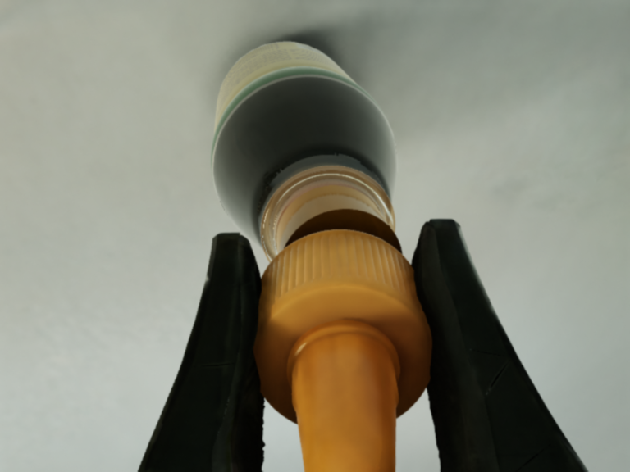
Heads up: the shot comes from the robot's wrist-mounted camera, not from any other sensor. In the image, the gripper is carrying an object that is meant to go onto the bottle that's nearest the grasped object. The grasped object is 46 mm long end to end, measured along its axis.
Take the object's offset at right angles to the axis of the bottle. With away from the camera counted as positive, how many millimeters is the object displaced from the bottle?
1.7 mm
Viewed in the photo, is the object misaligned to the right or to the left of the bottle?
Left
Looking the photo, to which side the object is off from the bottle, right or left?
Left
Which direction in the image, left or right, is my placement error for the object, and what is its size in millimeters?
Left, 2.8 mm
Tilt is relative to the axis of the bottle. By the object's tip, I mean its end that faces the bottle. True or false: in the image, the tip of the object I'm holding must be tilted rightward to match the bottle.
False
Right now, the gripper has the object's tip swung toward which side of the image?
Right
